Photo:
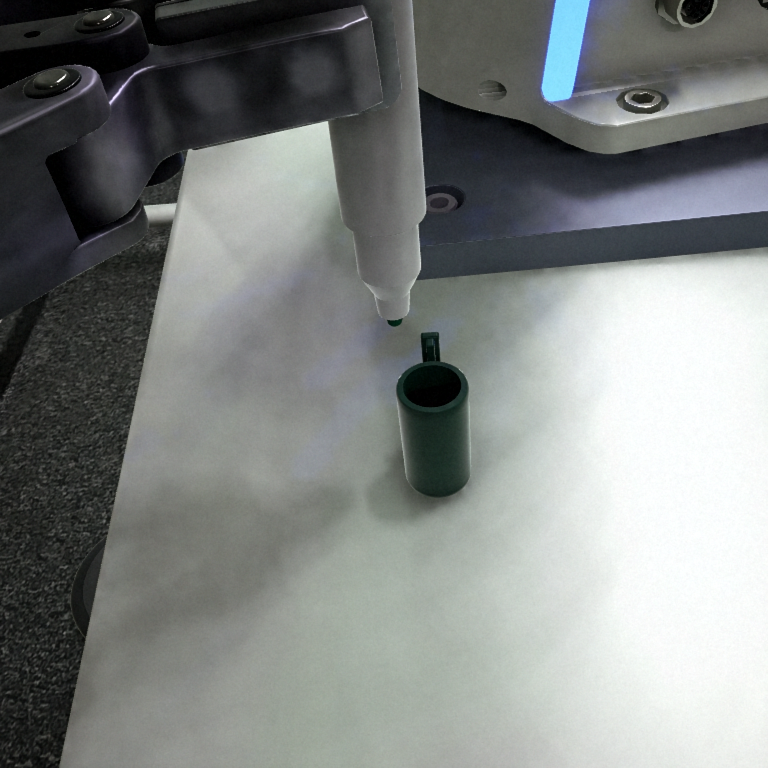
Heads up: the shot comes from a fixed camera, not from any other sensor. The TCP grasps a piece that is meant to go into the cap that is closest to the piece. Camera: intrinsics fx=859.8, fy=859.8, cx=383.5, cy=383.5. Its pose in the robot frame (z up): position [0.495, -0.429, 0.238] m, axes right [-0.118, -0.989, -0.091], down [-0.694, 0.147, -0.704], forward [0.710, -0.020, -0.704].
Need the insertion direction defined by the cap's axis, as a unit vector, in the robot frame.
[0.00, 0.00, -1.00]
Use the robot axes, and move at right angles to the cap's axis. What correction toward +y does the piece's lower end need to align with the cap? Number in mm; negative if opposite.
-7
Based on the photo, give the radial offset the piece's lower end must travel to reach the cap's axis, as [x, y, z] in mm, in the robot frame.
[-5.1, -6.9, 0.0]
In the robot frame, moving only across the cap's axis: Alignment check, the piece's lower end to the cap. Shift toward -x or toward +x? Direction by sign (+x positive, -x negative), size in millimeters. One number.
-5
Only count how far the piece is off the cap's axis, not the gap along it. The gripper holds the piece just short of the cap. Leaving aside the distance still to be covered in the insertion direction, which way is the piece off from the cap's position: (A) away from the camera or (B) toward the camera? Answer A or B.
A
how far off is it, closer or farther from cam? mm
farther, 5 mm
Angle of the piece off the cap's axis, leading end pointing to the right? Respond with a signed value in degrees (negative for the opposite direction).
0
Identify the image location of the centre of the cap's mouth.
[432, 386]
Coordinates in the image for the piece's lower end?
[395, 324]
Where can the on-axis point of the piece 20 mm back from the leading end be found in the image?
[387, 252]
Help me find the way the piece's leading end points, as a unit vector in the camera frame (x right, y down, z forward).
[0.09, 0.71, 0.69]
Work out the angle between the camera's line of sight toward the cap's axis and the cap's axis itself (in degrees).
45
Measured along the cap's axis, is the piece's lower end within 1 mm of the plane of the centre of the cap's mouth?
no
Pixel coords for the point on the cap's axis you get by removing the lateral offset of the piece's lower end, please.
[428, 334]
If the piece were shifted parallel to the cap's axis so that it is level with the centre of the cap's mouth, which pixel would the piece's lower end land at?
[400, 375]
